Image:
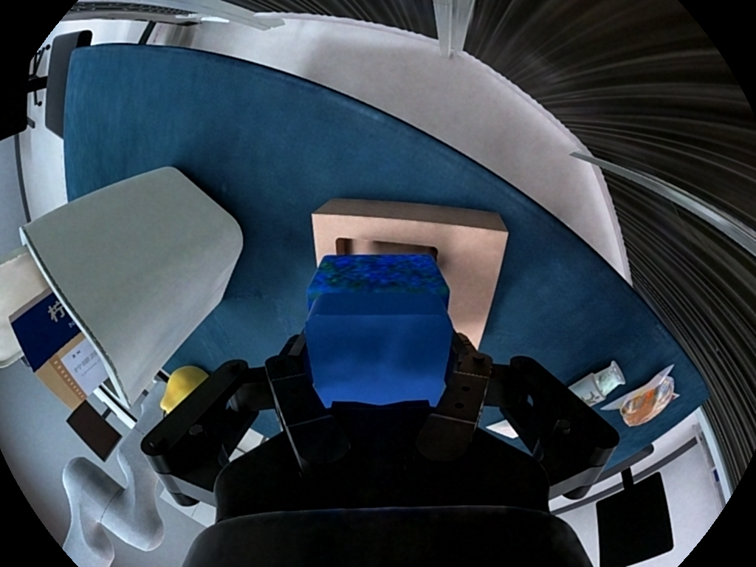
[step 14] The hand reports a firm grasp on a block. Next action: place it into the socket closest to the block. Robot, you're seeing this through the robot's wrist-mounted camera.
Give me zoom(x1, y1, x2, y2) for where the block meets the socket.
zoom(280, 160, 540, 420)
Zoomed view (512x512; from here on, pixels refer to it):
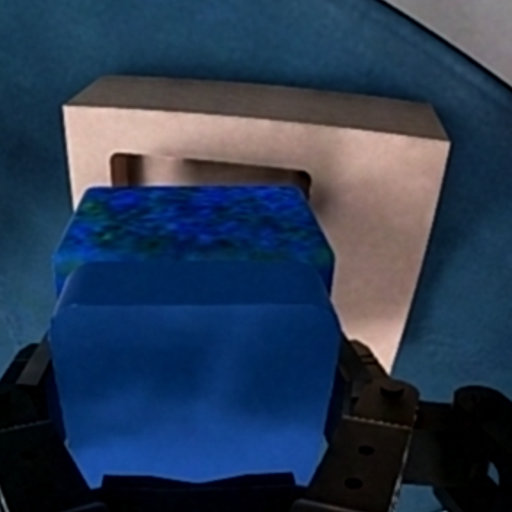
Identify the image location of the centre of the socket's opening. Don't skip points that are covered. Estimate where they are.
(206, 248)
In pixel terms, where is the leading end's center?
(193, 283)
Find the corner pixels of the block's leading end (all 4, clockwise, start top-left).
(82, 186), (303, 185), (287, 363), (99, 364)
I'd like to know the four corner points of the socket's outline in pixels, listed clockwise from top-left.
(108, 151), (312, 171), (291, 333), (122, 308)
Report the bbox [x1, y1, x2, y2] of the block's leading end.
[82, 185, 303, 364]
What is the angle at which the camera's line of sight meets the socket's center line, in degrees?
35°
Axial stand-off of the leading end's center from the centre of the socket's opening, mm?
20.0 mm
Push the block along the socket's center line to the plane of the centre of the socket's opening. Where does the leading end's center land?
(206, 248)
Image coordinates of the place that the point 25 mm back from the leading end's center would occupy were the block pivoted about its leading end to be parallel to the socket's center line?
(173, 335)
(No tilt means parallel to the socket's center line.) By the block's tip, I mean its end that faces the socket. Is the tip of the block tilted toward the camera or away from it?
away
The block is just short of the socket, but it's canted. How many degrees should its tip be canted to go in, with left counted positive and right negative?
-10°
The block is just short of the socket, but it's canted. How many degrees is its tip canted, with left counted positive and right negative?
+10°
